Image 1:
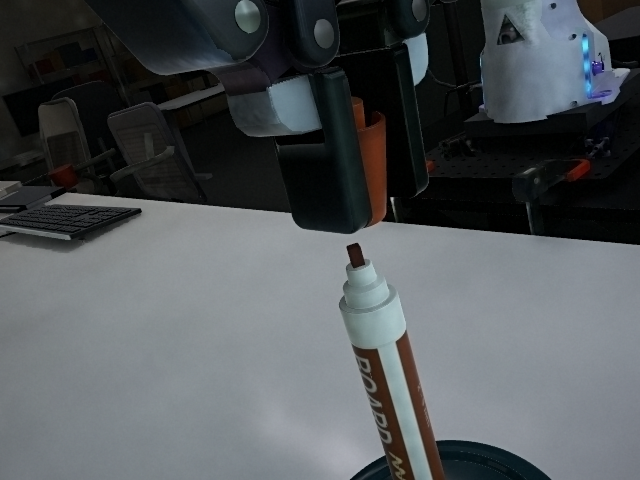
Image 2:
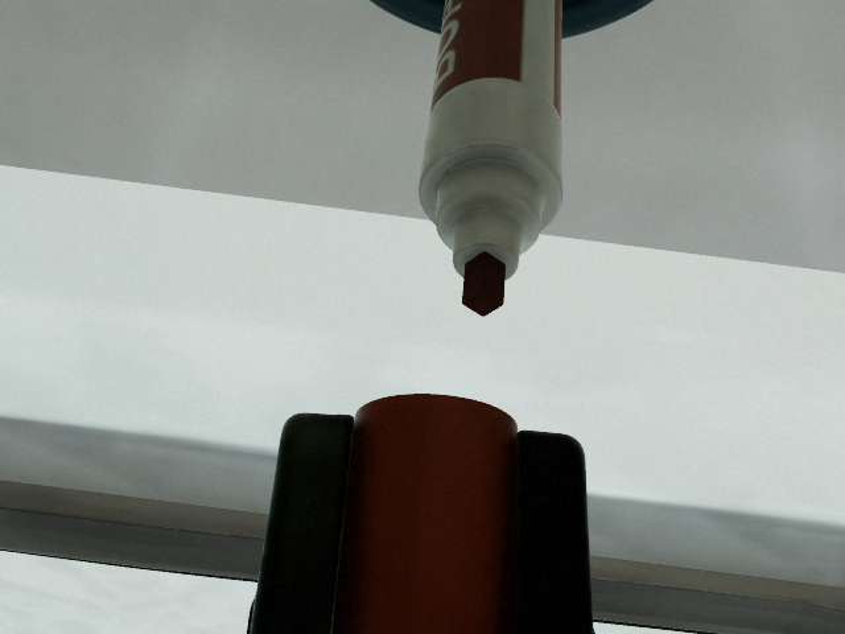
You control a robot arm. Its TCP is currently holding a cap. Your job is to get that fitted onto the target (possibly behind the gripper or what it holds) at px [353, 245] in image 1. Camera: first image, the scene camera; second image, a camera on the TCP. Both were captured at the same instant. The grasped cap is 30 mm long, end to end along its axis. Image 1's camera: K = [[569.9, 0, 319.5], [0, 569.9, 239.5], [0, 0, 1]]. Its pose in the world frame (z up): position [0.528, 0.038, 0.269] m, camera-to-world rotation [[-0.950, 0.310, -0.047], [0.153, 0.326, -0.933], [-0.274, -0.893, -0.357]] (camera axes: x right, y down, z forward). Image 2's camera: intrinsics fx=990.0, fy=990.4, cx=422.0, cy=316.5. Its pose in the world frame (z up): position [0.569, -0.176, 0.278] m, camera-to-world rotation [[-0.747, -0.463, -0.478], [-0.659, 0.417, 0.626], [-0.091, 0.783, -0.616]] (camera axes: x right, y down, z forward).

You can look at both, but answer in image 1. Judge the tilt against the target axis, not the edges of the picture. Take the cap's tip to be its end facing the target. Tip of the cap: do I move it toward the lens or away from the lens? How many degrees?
Toward the lens, 7.9°

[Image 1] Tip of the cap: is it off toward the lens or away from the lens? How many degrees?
Away from the lens, 7.9°

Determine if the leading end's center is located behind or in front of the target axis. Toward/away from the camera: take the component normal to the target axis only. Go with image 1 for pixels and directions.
In front

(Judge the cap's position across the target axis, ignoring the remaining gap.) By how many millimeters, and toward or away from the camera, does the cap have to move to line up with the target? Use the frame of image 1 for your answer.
7.5 mm away from the camera.

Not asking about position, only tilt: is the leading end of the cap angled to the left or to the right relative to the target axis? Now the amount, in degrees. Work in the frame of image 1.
10.0° left

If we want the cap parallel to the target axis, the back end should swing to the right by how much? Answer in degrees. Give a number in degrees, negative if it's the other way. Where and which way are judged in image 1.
-10.0
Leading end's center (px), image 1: (351, 214)
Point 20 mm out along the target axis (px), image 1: (334, 180)
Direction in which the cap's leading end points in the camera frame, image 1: [0.09, 0.87, 0.48]
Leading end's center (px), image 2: (436, 422)
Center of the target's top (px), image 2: (482, 305)
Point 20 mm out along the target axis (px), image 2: (471, 459)
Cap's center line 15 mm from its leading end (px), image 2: (426, 558)
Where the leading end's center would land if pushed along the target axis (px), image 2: (444, 337)
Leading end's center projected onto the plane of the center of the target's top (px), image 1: (362, 253)

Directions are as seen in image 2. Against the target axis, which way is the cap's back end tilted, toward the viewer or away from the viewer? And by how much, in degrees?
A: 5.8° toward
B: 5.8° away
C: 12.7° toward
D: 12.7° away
D
